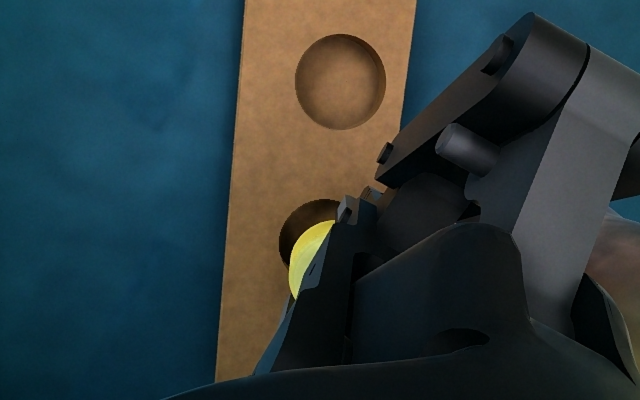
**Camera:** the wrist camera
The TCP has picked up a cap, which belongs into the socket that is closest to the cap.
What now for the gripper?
Tilt the cap's back end 9° right and 4° up in the image, pivoting on its leading end. Shift the cap 2.0 mm left and 3.5 mm up in the image. Then slide it straight in.
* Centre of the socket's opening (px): [323, 242]
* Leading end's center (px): [335, 262]
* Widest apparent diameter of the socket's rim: 89 px
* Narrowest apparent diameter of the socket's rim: 84 px
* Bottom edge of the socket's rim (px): [323, 284]
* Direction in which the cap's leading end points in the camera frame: [-0.02, -0.25, 0.97]
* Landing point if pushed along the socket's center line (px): [328, 252]
